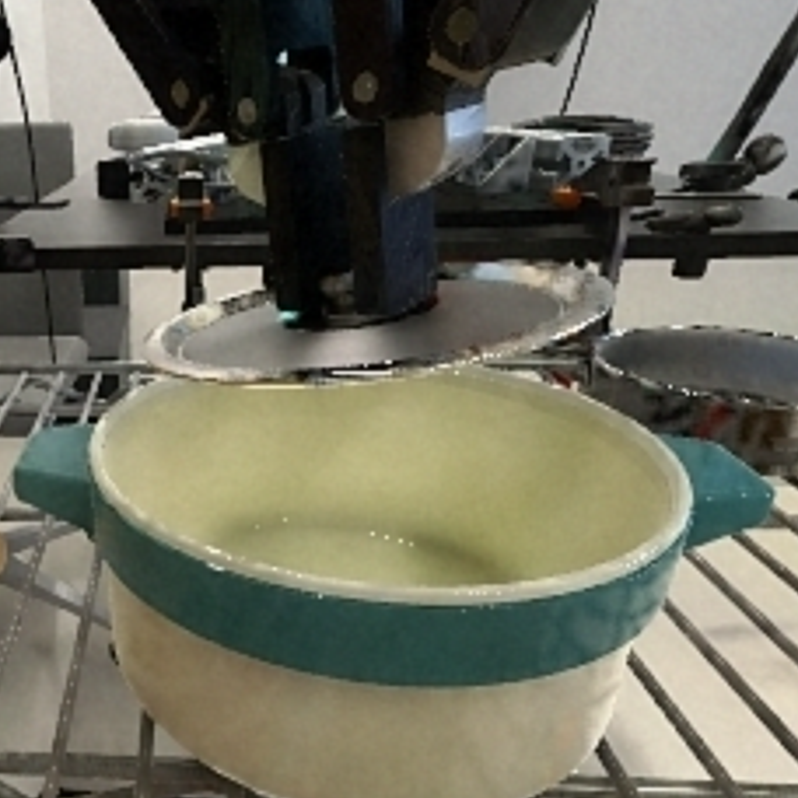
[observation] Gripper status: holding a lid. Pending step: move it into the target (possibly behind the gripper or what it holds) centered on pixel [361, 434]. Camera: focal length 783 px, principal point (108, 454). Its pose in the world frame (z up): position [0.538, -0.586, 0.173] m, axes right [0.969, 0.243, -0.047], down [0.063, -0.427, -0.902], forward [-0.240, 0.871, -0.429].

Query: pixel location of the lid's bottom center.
(356, 327)
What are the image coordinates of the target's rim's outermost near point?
(349, 582)
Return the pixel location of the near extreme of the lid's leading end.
(348, 388)
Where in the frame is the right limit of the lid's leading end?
(572, 304)
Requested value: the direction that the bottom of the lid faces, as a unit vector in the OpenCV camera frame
[0.19, 0.92, 0.35]
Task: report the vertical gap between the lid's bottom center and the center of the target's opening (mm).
22.4 mm
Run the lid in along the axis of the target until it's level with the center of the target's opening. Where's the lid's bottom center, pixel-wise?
(348, 418)
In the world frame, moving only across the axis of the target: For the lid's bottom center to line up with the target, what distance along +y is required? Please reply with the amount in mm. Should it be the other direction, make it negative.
-9.4
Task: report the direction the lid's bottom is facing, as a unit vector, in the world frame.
[0.16, -0.04, -0.99]
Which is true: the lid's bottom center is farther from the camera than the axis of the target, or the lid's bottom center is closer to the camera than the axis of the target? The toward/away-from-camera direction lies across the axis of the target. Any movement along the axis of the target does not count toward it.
farther
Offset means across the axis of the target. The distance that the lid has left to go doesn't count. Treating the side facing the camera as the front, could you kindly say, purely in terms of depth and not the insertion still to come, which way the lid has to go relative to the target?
Toward the front
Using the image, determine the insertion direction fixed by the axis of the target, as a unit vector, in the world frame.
[0.00, 0.00, -1.00]
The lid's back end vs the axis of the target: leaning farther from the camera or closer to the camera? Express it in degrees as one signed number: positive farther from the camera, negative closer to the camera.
2
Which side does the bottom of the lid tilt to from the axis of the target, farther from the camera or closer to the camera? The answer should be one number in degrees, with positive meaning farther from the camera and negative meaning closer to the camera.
-2
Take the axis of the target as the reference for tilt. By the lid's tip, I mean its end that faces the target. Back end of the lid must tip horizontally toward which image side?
Right
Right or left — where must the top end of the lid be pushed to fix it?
It must be pushed to the right.
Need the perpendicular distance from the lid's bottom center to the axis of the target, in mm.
9.7 mm
